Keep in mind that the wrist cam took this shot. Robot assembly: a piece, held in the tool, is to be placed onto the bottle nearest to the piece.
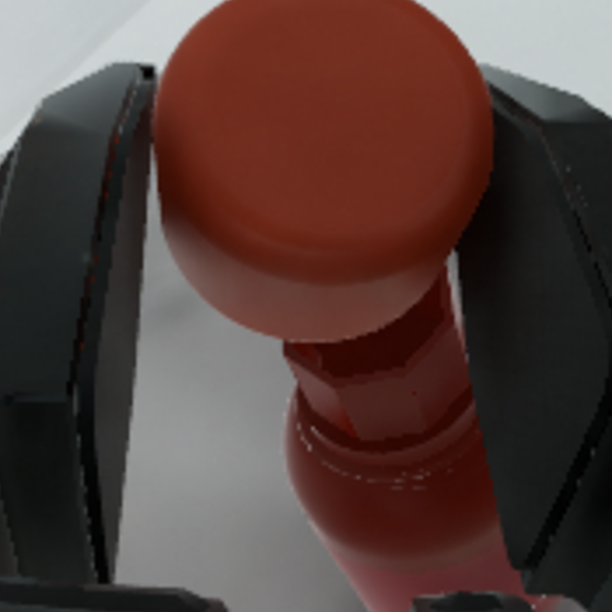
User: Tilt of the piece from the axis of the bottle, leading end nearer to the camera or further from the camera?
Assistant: further
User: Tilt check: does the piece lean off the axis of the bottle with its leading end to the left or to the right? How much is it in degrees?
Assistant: 14° left
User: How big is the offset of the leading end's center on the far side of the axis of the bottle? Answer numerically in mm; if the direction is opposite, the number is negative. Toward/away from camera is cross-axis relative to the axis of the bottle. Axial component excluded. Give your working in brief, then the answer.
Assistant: Leading end at x=309, y=201, bottle at x=366, y=308
Gap along the axis ≈ 35.9 mm
Pushed straight on, it lands at x=384, y=381
Its miss has a component of 74.5 px nearer to the camera
Scale that way ≈ 6.11 px/mm
Offset = 74.5 / 6.11 = 12.2 mm
=> -12.2
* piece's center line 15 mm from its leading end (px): x=323, y=133
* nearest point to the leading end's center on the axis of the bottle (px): x=291, y=123
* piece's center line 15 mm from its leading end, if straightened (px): x=265, y=96
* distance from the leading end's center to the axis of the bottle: 12.3 mm
